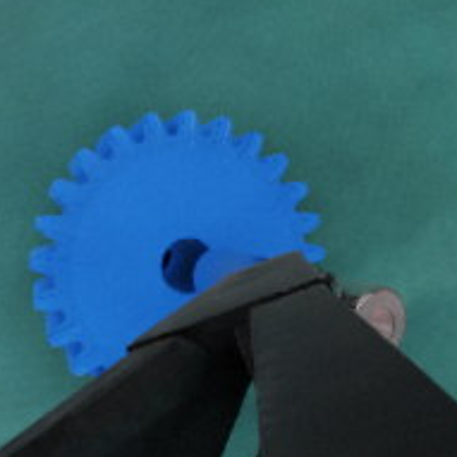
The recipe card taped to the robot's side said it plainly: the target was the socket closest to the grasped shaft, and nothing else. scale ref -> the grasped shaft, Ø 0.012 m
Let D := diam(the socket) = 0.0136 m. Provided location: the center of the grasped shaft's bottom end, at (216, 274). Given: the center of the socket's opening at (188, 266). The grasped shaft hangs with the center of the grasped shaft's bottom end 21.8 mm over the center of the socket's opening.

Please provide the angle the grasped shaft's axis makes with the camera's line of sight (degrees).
30
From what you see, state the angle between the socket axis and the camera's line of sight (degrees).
17
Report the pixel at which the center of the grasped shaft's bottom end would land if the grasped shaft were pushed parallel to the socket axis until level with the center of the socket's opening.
(189, 265)
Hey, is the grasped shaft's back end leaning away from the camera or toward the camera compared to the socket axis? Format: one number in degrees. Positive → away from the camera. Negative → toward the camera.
9
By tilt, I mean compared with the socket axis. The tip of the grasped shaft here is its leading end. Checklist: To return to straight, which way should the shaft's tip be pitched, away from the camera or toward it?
The tip should be pitched 9° away from the camera.
